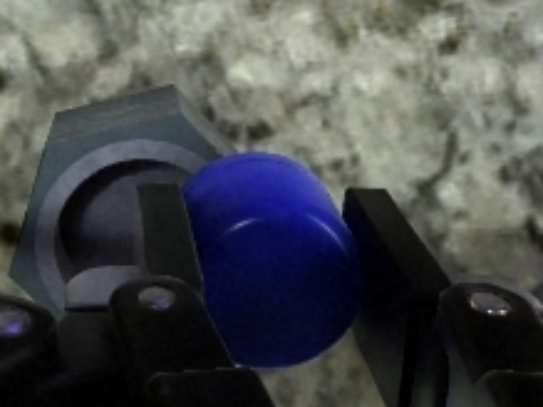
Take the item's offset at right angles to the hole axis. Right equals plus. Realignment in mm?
-19.6 mm
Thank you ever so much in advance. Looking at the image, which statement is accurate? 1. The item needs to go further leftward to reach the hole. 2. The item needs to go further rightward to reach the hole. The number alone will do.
1
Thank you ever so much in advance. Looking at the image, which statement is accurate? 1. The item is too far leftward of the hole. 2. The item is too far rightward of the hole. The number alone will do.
2
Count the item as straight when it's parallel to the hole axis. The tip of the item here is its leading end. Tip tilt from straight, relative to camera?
7° toward the camera.
